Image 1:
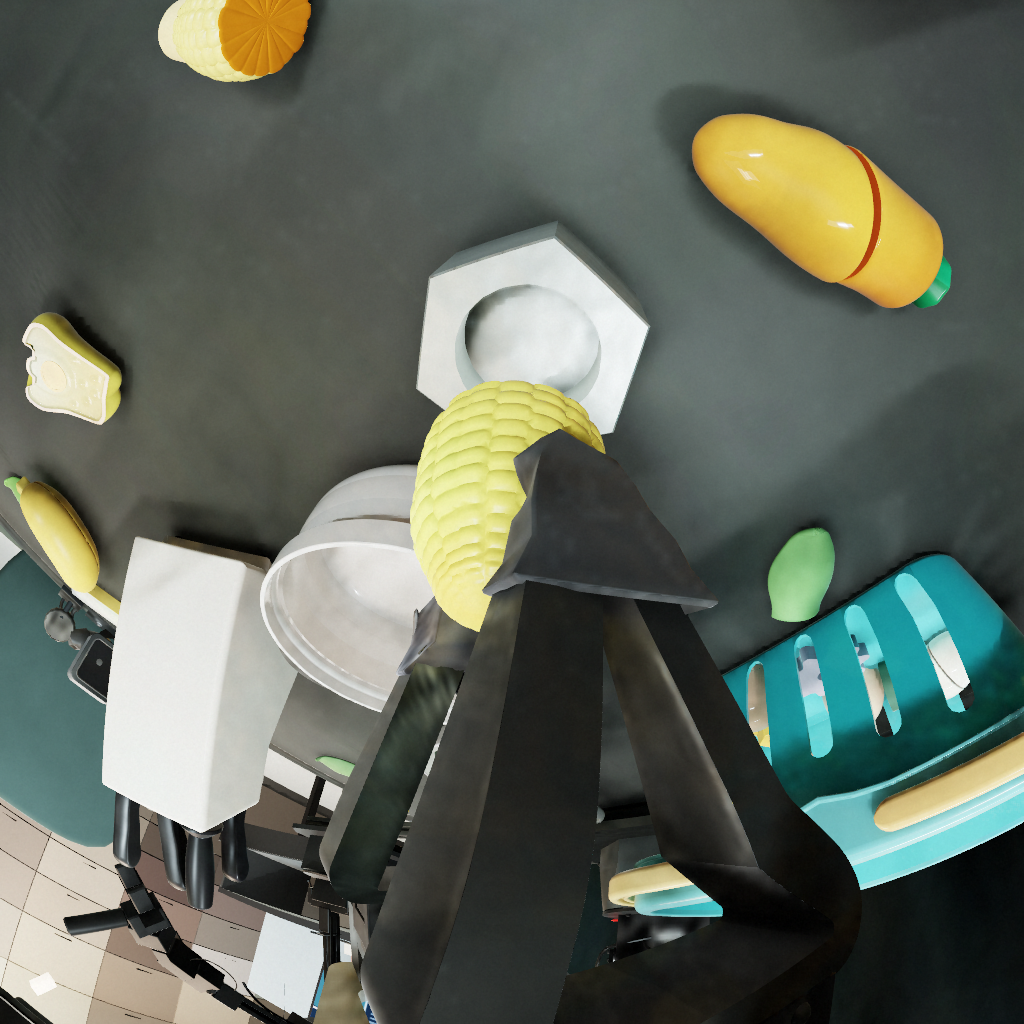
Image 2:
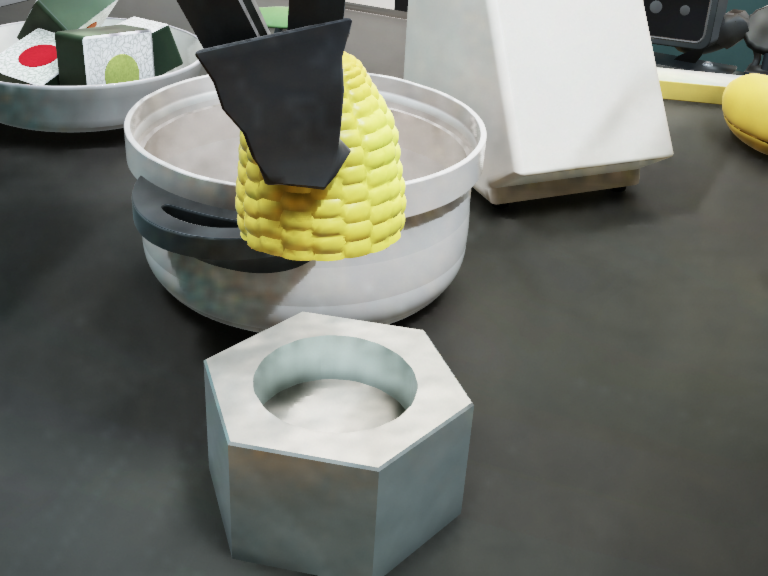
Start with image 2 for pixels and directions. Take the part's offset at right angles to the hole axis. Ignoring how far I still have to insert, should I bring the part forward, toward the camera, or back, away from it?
I should bring it forward.
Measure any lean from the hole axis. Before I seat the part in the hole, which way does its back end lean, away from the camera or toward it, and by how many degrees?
Away from the camera, by 4.7 degrees.
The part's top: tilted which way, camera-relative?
Away from the camera.
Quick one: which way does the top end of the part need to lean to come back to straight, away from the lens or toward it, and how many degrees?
Toward the lens, 4.7°
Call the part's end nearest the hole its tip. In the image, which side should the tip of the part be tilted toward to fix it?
Left
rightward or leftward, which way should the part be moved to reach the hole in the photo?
rightward
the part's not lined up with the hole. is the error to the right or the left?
to the left
